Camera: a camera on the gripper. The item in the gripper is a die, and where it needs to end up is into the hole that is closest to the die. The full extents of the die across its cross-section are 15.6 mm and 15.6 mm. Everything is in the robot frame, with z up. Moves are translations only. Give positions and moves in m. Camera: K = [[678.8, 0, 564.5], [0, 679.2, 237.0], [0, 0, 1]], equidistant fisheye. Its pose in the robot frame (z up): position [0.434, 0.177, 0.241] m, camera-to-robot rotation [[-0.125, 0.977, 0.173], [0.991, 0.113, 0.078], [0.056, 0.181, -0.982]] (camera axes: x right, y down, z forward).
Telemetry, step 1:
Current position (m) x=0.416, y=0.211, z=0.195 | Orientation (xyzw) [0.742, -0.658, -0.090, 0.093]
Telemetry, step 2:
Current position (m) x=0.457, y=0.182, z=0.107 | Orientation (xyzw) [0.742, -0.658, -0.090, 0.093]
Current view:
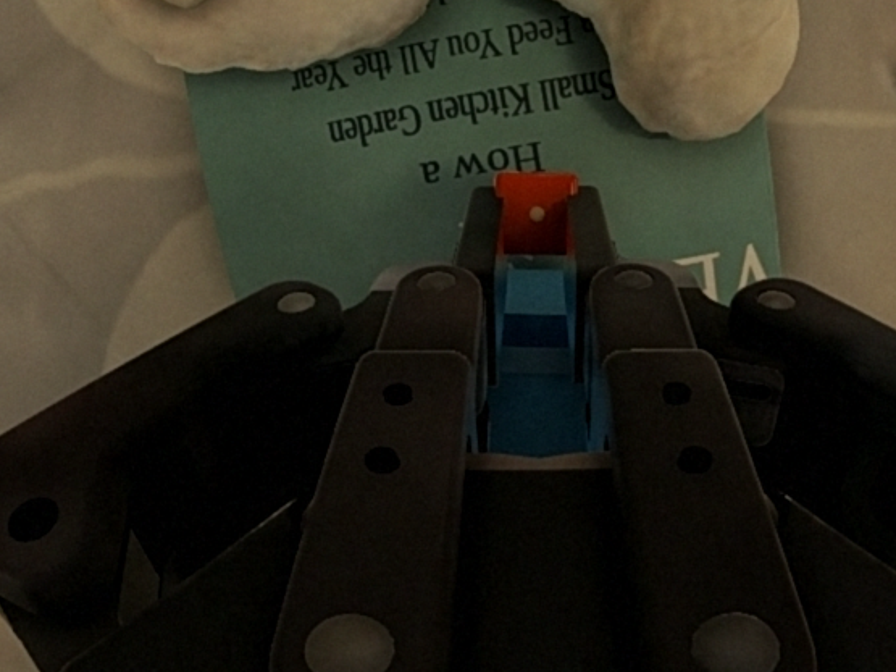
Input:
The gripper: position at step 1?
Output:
x=0.416, y=0.211, z=0.195
